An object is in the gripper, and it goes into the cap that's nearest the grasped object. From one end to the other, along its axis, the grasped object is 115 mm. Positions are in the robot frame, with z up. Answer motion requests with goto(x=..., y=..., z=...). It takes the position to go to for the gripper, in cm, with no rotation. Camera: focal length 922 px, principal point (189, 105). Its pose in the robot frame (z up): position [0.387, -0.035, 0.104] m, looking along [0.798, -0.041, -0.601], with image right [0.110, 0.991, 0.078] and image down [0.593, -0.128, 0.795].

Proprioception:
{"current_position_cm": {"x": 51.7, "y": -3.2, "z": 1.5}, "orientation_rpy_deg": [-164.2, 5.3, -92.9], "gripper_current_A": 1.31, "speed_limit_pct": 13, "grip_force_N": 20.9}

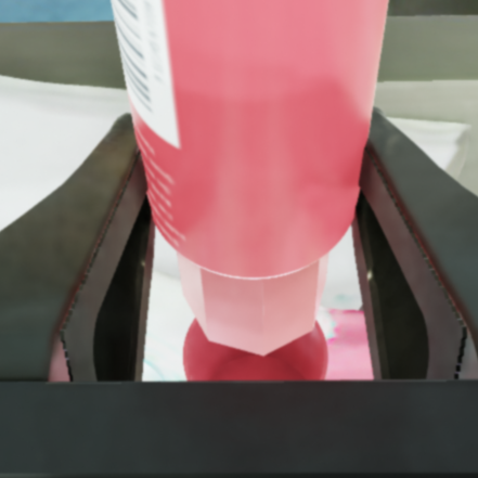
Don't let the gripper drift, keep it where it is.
goto(x=51.7, y=-3.2, z=1.5)

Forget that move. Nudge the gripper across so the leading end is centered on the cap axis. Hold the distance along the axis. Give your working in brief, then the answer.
Now at {"x": 51.7, "y": -3.2, "z": 1.5}
Move by {"x": 0.0, "y": 0.0, "z": -0.3}
x: 51.7 + 0.0 = 51.7
y: -3.2 + 0.0 = -3.2
z: 1.5 - 0.3 = 1.2
Answer: goto(x=51.7, y=-3.2, z=1.2)
